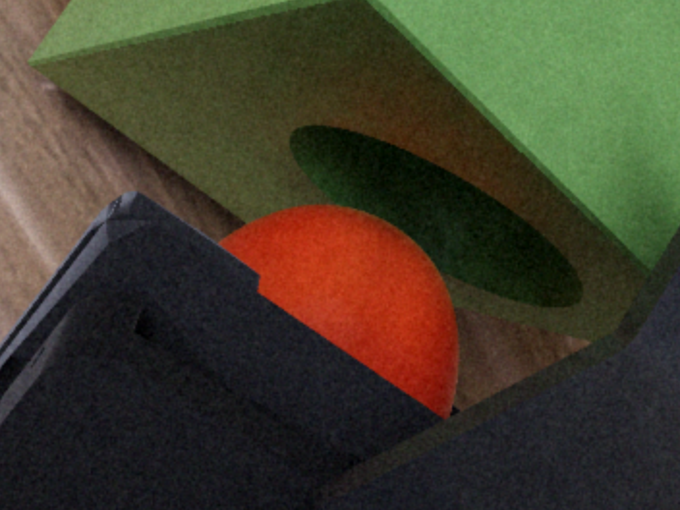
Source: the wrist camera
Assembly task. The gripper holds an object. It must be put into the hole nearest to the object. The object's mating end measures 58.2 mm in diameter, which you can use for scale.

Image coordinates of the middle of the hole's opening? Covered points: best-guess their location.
(430, 222)

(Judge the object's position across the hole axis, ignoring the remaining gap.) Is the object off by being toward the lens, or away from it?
Away from the lens, 10.9 mm.

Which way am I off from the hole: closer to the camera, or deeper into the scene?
Deeper into the scene.

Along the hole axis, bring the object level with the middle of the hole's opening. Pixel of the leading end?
(392, 217)

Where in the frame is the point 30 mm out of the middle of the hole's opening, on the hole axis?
(352, 358)

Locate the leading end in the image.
(386, 226)

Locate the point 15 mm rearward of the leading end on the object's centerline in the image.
(350, 289)

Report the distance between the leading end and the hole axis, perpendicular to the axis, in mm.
13.1
